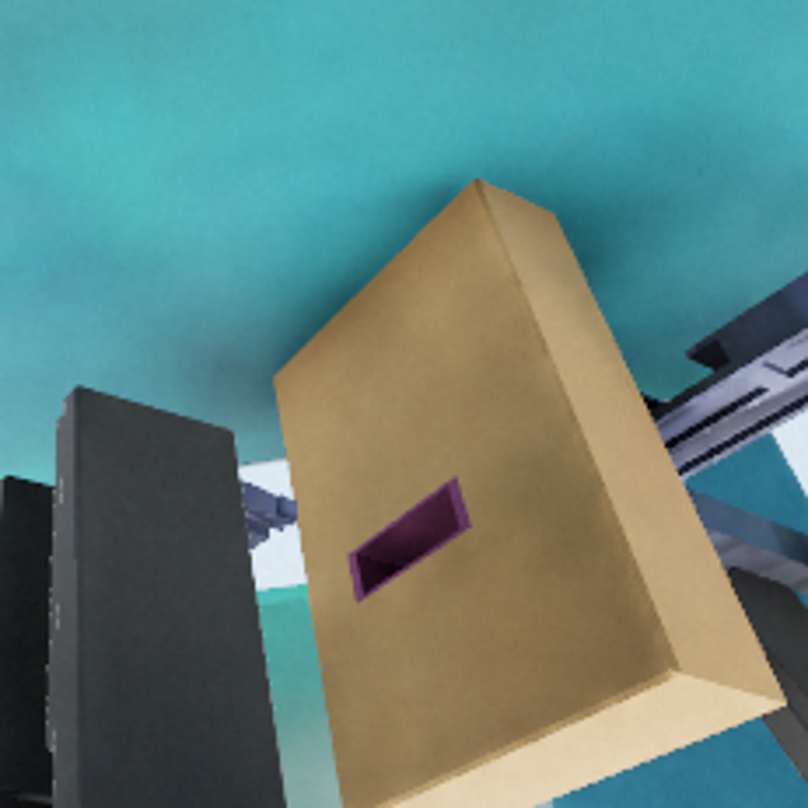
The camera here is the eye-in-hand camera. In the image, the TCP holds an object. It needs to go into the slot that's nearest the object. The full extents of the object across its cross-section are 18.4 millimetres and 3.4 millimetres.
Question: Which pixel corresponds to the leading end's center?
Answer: (258, 535)
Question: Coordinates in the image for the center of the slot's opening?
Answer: (404, 542)
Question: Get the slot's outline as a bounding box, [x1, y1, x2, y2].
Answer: [355, 485, 460, 595]
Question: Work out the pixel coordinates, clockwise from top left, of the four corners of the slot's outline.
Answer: (355, 553), (447, 485), (460, 529), (363, 595)
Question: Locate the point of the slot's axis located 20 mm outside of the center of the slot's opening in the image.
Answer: (299, 509)
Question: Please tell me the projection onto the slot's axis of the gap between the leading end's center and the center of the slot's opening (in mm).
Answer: 26.9 mm
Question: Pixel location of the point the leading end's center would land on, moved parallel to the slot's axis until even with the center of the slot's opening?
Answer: (405, 578)
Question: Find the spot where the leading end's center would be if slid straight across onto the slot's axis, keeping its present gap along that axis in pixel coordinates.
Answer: (260, 498)
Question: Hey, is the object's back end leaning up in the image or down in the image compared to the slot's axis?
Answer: up
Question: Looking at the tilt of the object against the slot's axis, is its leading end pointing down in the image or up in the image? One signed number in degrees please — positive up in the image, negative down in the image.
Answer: -6
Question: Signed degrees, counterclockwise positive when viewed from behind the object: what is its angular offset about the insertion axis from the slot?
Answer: -7
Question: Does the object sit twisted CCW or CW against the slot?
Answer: It sits twisted 7° CW.
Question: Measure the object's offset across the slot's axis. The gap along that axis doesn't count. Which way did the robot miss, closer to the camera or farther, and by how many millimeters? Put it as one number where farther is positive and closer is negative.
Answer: -2.1 mm
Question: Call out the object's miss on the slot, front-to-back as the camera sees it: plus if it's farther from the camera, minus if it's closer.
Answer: -2.1 mm
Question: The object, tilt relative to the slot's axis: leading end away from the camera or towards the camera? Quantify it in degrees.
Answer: towards, 3°
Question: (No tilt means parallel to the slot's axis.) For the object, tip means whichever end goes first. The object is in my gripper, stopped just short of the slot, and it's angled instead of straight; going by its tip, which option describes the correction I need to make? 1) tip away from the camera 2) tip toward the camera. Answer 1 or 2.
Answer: 1
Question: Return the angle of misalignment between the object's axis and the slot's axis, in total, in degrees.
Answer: 7°
